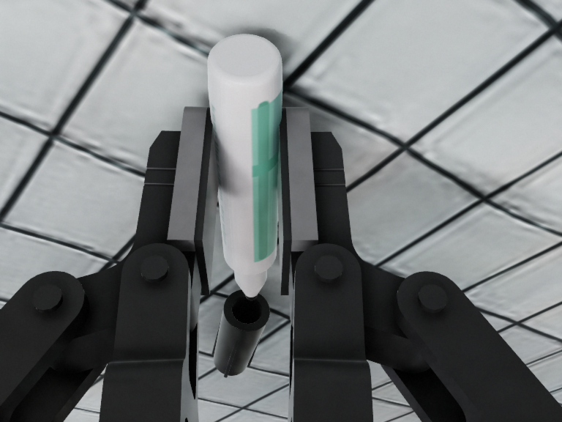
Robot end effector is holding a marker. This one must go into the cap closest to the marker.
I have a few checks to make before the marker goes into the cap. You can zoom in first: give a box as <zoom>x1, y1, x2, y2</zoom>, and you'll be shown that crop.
<zoom>200, 240, 300, 340</zoom>
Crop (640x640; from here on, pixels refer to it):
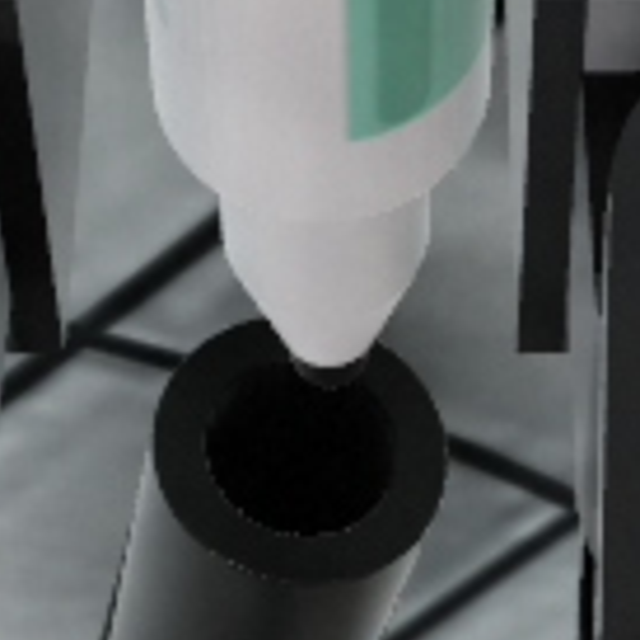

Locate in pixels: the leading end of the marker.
(329, 352)

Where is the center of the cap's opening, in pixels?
(301, 445)

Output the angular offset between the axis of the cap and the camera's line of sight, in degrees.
29°

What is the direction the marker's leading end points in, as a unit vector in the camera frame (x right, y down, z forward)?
[-0.02, 0.56, 0.82]

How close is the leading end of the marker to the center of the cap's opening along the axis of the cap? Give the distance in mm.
9.9 mm

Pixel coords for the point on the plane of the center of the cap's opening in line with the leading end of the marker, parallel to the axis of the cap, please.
(300, 443)

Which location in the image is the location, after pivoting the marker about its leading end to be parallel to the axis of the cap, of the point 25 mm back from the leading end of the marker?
(414, 92)

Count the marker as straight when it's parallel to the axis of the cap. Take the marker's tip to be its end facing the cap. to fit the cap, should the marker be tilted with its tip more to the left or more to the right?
left

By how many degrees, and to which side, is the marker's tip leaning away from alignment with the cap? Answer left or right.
9 degrees, right

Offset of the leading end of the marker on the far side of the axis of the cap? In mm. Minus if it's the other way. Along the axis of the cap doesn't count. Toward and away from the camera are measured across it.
+0.1

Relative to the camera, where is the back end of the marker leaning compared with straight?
Toward the camera
